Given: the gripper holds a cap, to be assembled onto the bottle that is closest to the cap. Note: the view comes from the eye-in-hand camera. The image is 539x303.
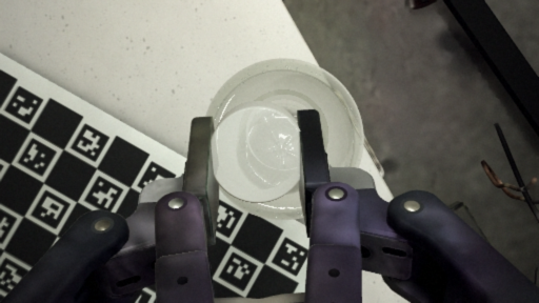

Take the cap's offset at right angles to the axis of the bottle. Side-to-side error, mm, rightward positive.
-8.4 mm

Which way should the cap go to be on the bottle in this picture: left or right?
right

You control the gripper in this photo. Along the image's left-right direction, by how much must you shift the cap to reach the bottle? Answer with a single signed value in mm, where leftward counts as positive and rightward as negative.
-8.4 mm

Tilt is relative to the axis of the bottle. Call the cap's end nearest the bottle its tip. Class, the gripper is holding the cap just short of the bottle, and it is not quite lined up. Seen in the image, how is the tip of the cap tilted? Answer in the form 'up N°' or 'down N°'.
up 11°

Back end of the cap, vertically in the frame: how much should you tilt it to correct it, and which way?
11°, up

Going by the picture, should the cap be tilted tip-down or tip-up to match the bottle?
tip-down

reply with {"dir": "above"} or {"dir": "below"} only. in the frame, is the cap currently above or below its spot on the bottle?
{"dir": "below"}

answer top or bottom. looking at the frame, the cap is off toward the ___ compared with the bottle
bottom
